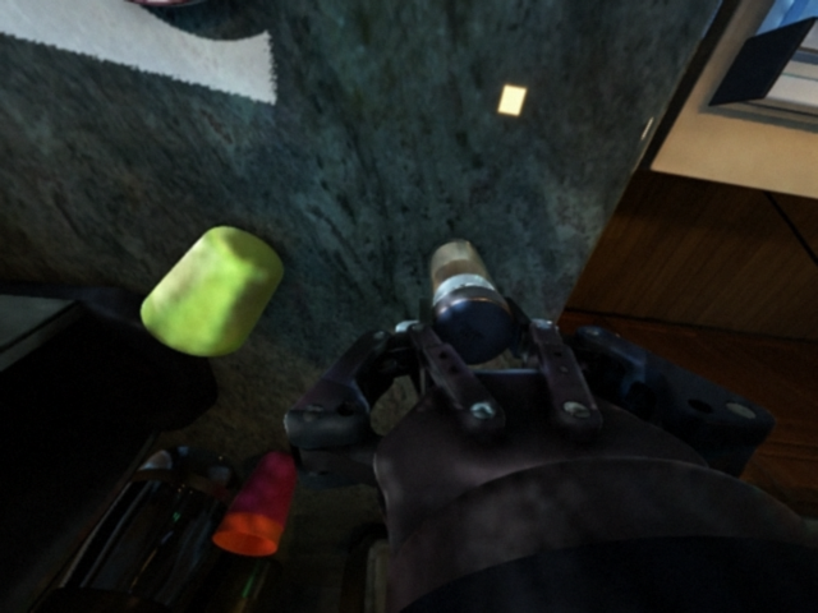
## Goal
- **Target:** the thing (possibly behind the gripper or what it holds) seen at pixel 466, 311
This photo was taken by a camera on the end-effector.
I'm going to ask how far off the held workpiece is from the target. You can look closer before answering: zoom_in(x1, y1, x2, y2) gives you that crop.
zoom_in(400, 250, 530, 380)
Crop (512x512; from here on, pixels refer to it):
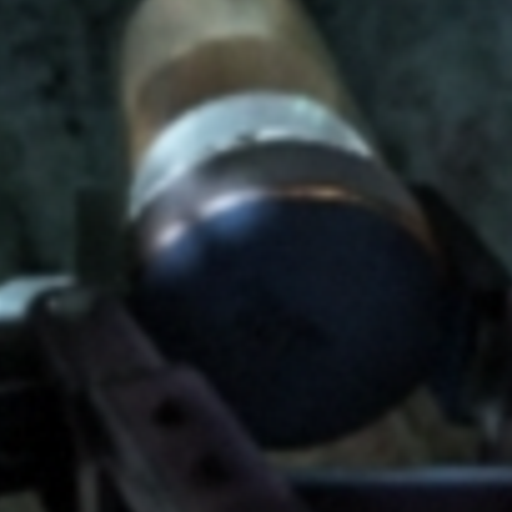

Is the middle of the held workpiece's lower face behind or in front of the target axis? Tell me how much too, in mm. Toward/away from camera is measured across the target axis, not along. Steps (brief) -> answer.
Leading end at (267, 273), target at (261, 239)
Gap along the axis ≈ 12.3 mm
Pushed straight on, it lands at (255, 229)
Its miss has a component of 11.2 px toward the viewer
Scale that way ≈ 5.29 px/mm
Offset = 11.2 / 5.29 = 2.1 mm
Final answer: 2.1 mm in front
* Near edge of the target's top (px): (231, 130)
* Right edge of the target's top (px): (390, 206)
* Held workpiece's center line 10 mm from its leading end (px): (279, 311)
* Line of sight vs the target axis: 34 deg
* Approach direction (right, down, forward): [0.04, -0.52, 0.85]
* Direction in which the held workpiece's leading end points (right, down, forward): [0.03, -0.49, 0.87]
